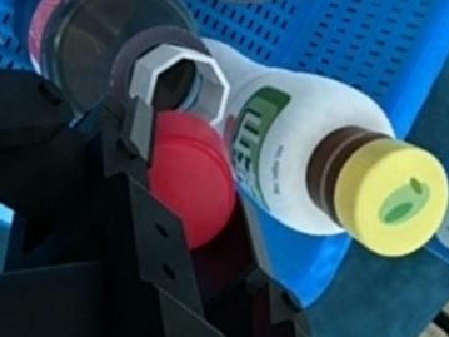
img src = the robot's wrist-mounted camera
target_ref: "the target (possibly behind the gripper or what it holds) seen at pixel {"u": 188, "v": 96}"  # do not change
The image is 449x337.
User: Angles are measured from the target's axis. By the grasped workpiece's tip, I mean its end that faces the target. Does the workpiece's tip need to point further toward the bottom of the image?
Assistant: Yes
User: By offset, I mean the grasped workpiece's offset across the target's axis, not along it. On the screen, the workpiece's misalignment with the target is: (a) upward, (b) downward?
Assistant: (b) downward
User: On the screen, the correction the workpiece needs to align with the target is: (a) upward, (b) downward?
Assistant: (a) upward
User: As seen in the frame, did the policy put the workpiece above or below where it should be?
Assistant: Below
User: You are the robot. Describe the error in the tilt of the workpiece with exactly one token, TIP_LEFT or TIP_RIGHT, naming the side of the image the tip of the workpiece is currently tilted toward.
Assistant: TIP_RIGHT
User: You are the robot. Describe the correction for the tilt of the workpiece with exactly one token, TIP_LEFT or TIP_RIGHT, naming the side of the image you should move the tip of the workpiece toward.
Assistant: TIP_LEFT
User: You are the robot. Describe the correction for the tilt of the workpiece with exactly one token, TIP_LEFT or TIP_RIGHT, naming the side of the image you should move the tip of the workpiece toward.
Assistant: TIP_LEFT
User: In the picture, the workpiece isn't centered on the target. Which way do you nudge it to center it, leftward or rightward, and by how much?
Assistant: Rightward, 6.6 mm
